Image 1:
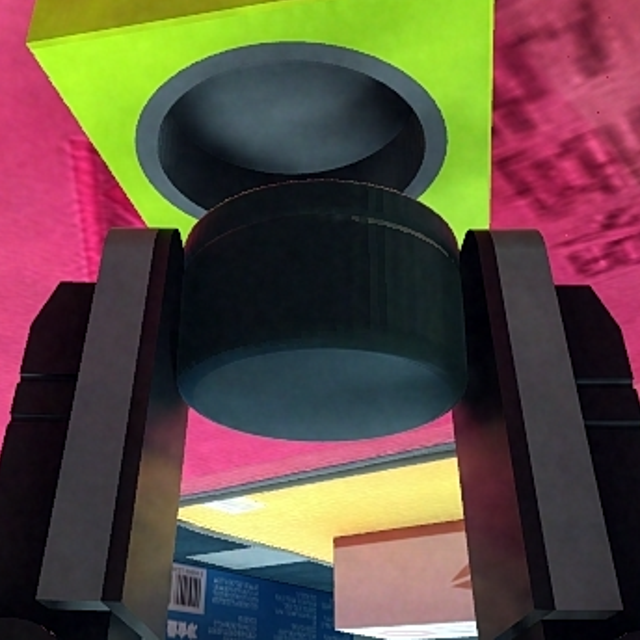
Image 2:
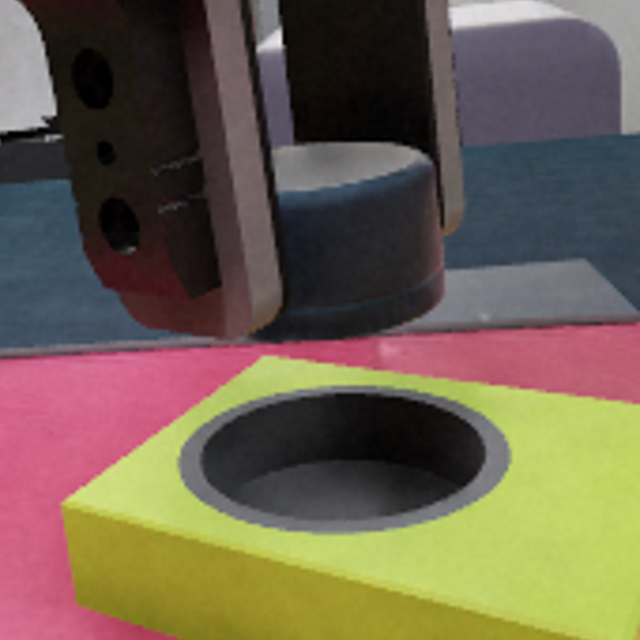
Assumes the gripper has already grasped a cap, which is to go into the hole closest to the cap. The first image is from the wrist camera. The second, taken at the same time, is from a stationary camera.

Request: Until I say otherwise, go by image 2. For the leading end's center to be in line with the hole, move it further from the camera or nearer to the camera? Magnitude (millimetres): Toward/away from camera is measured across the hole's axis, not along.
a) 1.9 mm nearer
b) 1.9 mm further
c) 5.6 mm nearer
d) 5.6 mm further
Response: c
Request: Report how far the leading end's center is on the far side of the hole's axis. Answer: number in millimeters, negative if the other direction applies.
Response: +5.6
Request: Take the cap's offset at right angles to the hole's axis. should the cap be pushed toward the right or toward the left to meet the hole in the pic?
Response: toward the right
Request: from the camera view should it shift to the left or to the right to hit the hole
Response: to the right
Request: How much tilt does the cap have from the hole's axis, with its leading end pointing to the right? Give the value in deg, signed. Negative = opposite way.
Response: +1
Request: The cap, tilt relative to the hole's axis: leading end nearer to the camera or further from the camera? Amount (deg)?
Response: 0°
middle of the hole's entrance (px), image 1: (290, 157)
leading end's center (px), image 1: (320, 258)
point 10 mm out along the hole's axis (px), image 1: (290, 219)
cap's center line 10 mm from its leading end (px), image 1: (320, 336)
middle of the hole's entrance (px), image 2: (339, 449)
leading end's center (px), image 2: (316, 299)
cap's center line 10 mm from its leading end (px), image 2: (309, 224)
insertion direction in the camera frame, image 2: [0.12, 0.96, 0.27]
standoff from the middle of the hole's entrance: 18.5 mm
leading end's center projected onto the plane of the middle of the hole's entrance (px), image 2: (327, 430)
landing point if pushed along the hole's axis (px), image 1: (317, 135)
